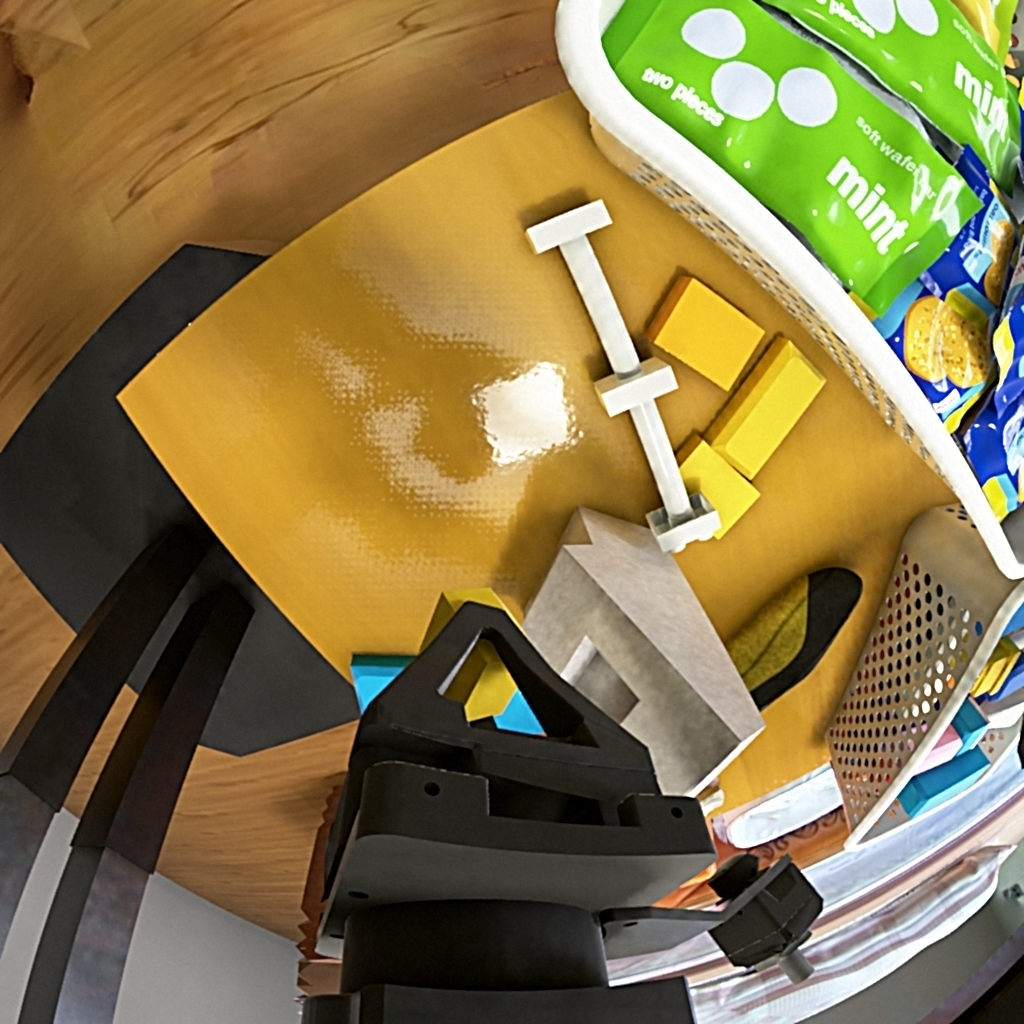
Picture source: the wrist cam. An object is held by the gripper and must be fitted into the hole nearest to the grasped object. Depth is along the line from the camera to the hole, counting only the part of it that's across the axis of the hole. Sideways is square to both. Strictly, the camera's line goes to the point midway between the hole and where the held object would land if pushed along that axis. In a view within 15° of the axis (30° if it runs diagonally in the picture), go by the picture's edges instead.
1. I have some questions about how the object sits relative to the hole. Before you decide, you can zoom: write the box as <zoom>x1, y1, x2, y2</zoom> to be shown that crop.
<zoom>340, 420, 770, 850</zoom>
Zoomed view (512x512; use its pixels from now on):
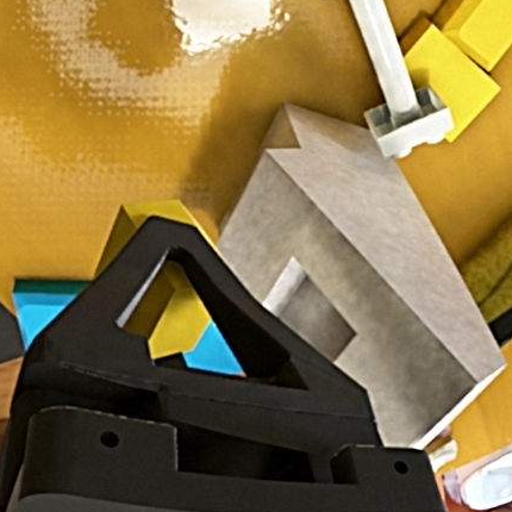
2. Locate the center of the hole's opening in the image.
[299, 328]
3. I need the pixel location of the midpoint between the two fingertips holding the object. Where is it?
[153, 265]
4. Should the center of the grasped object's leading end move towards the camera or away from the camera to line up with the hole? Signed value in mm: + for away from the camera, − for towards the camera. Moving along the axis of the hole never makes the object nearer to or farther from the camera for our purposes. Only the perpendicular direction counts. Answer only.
-2
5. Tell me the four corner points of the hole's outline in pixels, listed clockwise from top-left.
[292, 256], [357, 333], [304, 398], [249, 323]
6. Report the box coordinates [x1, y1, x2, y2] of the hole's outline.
[249, 256, 357, 398]
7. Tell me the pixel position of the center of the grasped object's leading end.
[197, 273]
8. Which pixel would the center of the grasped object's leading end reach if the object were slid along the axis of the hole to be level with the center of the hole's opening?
[278, 259]
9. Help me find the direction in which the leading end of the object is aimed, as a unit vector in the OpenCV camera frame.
[0.79, 0.02, 0.61]
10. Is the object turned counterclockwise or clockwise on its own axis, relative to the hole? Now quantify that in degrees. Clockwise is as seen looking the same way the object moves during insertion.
Clockwise, 1°
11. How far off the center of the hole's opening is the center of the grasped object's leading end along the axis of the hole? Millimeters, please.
34 mm
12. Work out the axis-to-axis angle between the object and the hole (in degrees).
0°
